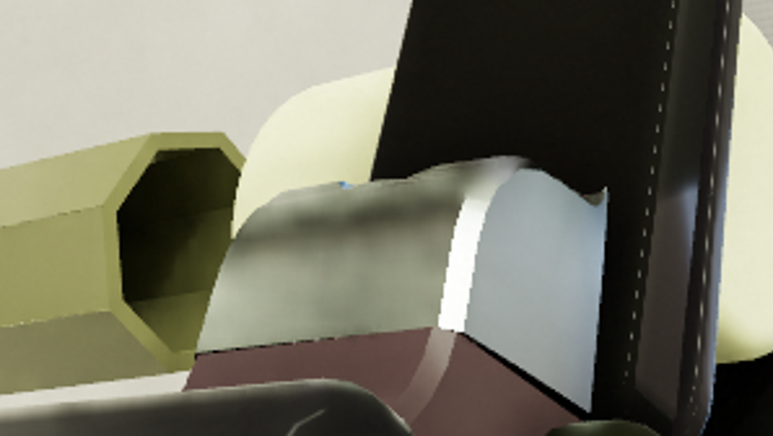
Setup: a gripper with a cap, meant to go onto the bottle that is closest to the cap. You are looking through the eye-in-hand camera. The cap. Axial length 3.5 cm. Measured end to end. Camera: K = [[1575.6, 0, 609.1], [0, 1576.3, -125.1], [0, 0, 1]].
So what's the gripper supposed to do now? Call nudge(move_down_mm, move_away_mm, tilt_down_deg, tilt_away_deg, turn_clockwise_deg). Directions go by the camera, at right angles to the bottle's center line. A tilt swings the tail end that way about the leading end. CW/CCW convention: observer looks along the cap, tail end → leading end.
nudge(-1.6, 2.4, 1, -3, 0)
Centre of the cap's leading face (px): (338, 244)
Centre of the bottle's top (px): (198, 248)
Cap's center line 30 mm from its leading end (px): (680, 180)
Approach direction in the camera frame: [-0.83, 0.24, 0.50]
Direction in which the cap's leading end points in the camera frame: [-0.86, 0.25, 0.45]
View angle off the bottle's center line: 43°
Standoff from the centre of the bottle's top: 17.6 mm
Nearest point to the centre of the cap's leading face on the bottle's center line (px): (356, 220)
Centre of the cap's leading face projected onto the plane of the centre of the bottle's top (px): (179, 272)
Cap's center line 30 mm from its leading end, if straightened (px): (670, 188)
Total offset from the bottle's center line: 2.9 mm
